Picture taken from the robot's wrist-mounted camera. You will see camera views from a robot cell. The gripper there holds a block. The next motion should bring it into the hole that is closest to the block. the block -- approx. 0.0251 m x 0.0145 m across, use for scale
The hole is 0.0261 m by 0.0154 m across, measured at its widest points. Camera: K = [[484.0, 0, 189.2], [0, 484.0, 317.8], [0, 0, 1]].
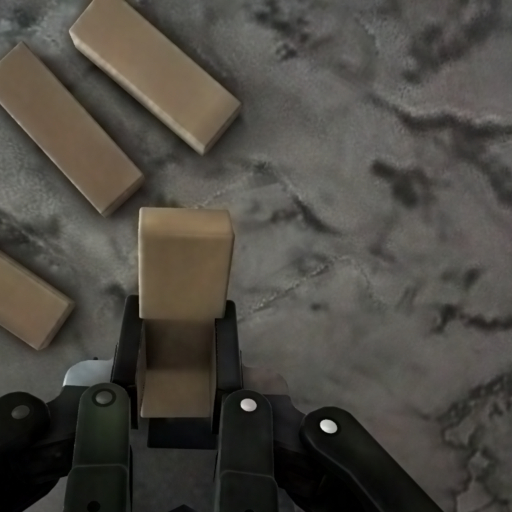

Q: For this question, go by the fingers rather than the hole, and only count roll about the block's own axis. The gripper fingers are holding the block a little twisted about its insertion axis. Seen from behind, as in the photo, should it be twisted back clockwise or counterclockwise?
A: Clockwise
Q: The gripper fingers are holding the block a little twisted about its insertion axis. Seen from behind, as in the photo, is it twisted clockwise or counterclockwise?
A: Counterclockwise
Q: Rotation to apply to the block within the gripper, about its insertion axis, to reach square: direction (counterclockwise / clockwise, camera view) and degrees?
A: clockwise, 4°
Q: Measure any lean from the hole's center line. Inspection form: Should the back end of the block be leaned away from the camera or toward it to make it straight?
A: The back end should be leaned 6° away from the camera.
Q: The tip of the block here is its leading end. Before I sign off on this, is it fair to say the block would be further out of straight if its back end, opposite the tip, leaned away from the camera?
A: No
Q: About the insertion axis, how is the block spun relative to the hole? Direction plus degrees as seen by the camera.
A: CCW 3°
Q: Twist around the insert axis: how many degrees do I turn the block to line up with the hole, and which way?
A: 3°, clockwise
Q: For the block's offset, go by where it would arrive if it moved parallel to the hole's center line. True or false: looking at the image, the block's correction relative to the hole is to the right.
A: True
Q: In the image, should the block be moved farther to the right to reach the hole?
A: Yes
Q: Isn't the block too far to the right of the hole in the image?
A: No
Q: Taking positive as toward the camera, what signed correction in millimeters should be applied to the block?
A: +7 mm
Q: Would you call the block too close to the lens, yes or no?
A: No
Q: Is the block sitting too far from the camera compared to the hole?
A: Yes
